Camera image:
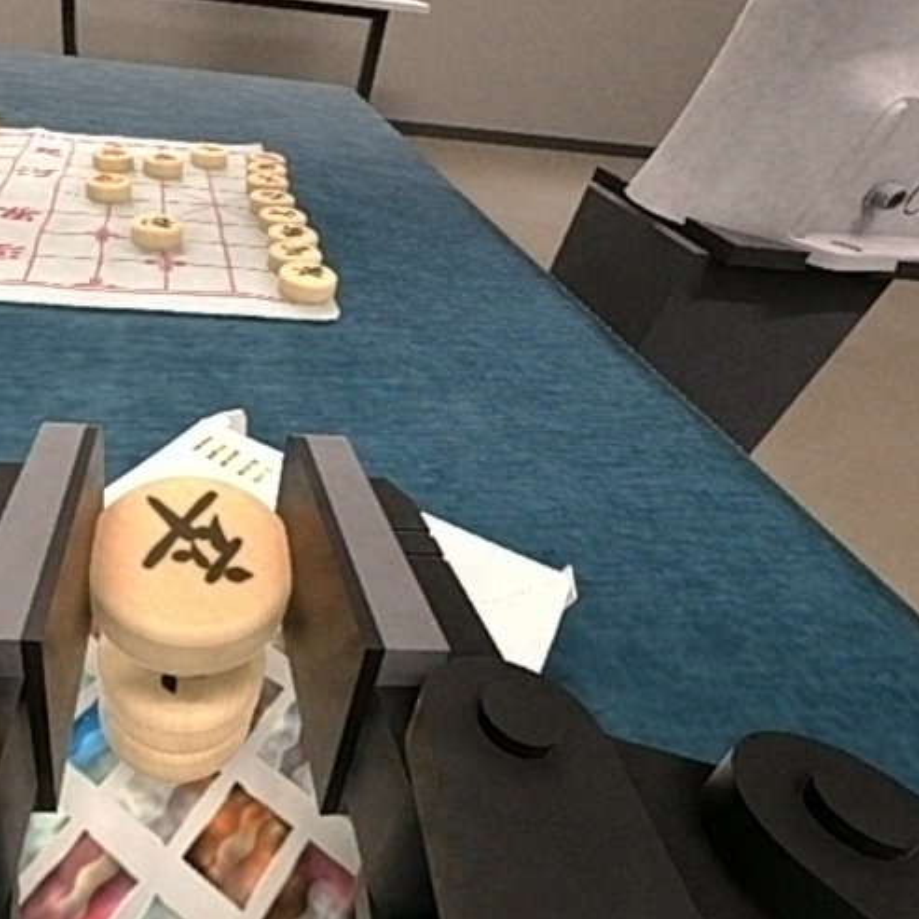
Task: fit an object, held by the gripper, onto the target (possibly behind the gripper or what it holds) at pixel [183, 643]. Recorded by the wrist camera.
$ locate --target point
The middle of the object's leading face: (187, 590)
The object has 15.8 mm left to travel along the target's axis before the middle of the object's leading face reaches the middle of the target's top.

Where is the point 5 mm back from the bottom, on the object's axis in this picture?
(189, 567)
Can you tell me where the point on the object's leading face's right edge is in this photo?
(284, 600)
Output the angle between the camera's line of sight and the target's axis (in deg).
35 degrees
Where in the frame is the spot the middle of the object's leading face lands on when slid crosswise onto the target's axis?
(191, 574)
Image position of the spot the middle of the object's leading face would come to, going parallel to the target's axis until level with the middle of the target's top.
(179, 659)
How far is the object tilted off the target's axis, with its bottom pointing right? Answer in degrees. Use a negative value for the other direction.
1
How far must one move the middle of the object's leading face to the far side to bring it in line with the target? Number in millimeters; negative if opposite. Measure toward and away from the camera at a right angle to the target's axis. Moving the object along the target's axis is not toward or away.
3
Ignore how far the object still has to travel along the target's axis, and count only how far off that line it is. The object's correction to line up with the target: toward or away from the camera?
Away
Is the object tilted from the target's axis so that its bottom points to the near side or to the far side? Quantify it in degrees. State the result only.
far side, 4 degrees
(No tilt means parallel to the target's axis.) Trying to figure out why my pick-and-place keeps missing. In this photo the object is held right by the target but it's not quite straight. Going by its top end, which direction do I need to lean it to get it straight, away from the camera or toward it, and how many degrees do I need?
Away from the camera, 4°
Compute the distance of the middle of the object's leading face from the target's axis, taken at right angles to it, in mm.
3 mm
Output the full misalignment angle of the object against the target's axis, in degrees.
4 degrees
